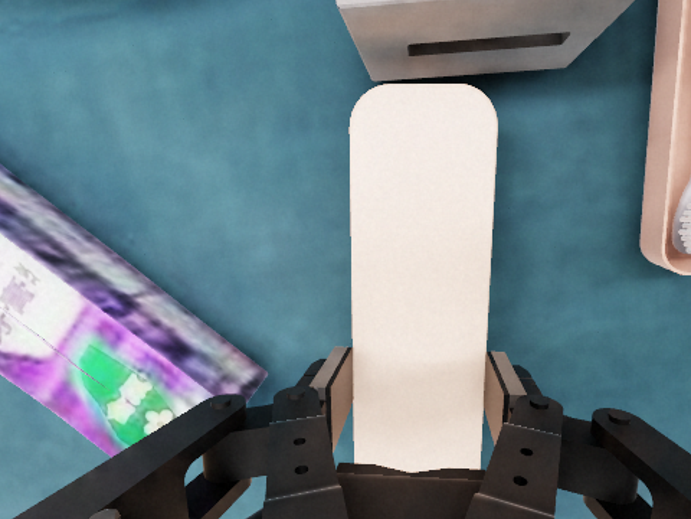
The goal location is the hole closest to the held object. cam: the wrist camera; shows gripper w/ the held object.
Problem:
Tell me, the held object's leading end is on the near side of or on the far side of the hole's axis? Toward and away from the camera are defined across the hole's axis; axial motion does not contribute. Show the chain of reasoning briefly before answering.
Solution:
Leading end at [423, 85], hole at [486, 44]
Gap along the axis ≈ 13.4 mm
Pushed straight in, it lands at [421, 42]
Its miss has a component of 9.2 px to the near side
Scale that way ≈ 1.13 px/mm
Offset = 9.2 / 1.13 = 8.1 mm
So: Near side
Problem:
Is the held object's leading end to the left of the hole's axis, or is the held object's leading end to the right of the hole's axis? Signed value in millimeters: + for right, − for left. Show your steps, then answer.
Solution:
Leading end at [423, 85], hole at [486, 44]
Gap along the axis ≈ 13.4 mm
Pushed straight in, it lands at [421, 42]
Its miss has a component of 64.4 px left
Scale that way ≈ 2.99 px/mm
Offset = 64.4 / 2.99 = 21.5 mm
So: -21.5
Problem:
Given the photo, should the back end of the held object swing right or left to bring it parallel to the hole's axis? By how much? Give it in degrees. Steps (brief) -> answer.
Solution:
Leading end at [423, 85]
50 mm back along its center line: [421, 234]
If it were straight, that would be at [428, 234]
The difference has a component of 7.1 px left
At about 2.74 px/mm, that's 7.1 / 2.74 = 2.6 mm
Its back end leans asin(2.6 / 50) = 3° that way, so its leading end points right
So: 3 degrees right
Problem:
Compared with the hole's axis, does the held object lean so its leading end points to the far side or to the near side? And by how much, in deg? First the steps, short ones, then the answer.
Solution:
If it were straight, the held object would be seen about 75° from end-on
It's seen about 74° from end-on
Its back end leans 75 - 74 = 1° to the near side, so its leading end points to the far side
So: 1 degree to the far side
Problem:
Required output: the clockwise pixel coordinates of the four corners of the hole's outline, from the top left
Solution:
[406, 44], [572, 31], [561, 45], [408, 56]
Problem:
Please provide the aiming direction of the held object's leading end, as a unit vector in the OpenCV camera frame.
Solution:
[0.01, -0.98, -0.19]
